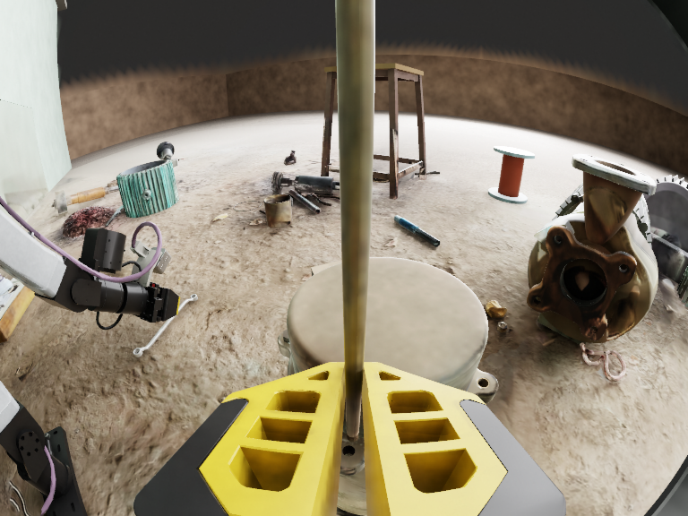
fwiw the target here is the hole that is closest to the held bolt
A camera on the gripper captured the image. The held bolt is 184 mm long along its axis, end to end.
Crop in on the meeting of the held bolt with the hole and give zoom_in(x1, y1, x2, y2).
zoom_in(290, 370, 390, 470)
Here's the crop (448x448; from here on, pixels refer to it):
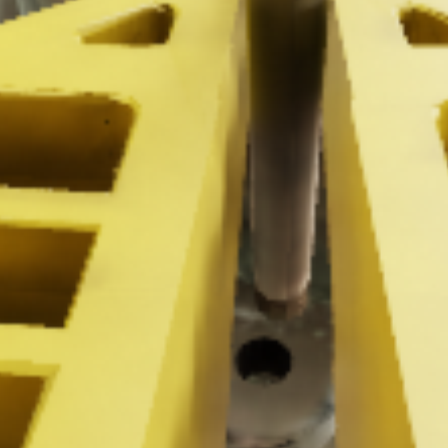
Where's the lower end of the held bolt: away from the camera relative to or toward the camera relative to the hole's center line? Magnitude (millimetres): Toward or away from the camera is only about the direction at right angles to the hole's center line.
3.6 mm away
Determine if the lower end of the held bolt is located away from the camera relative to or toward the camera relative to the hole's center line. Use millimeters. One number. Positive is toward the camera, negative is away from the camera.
-3.6
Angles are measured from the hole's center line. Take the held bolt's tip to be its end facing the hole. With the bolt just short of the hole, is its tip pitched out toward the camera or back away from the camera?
Back away from the camera
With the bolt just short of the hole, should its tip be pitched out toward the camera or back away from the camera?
Out toward the camera
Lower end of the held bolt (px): [280, 299]
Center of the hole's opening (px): [263, 361]
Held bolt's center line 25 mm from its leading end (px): [283, 212]
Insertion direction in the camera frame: [0.02, 0.87, 0.50]
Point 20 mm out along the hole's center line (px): [262, 279]
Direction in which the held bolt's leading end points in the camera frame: [0.02, 0.78, 0.62]
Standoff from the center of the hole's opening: 8.2 mm
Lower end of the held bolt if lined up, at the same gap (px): [262, 330]
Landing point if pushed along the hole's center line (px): [280, 332]
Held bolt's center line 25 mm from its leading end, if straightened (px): [282, 176]
